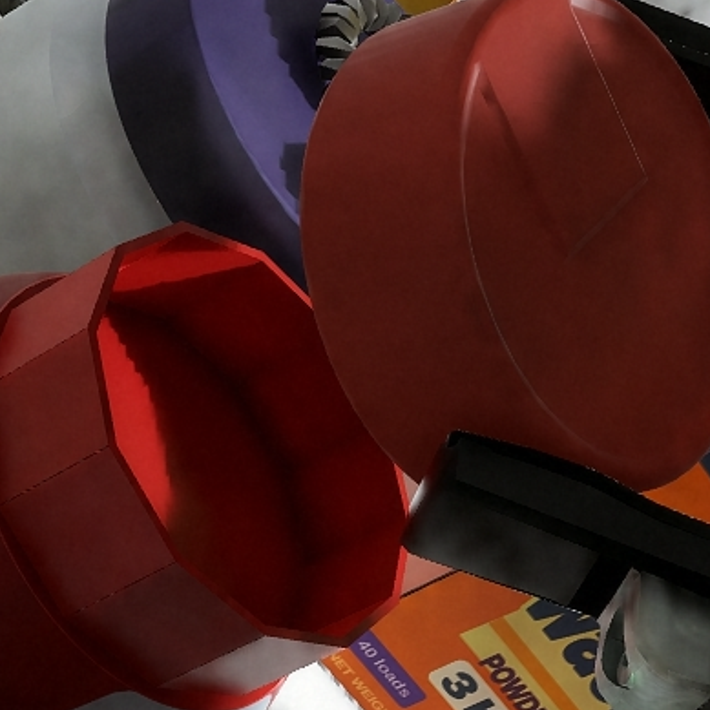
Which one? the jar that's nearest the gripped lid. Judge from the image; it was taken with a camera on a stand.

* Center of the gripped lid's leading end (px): [474, 271]
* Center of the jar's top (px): [266, 430]
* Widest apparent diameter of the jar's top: 460 px
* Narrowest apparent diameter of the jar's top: 254 px
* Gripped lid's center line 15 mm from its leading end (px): [567, 245]
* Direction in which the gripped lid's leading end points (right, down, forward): [-0.80, 0.14, 0.58]
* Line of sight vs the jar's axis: 57°
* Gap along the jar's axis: 27.0 mm
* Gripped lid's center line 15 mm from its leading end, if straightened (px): [570, 219]
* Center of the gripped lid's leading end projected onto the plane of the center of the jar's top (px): [314, 358]

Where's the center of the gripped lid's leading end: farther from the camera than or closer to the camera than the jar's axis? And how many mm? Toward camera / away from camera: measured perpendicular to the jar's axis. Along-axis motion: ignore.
18.5 mm farther

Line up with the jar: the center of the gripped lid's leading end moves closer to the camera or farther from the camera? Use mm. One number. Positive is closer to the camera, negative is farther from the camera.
18.5

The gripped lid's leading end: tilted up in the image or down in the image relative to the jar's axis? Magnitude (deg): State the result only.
11° up

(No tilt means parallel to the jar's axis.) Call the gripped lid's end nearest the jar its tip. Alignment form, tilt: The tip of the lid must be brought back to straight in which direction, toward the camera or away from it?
The tip must be brought back 12° toward the camera.

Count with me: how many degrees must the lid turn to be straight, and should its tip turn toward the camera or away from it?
12 degrees, toward the camera.
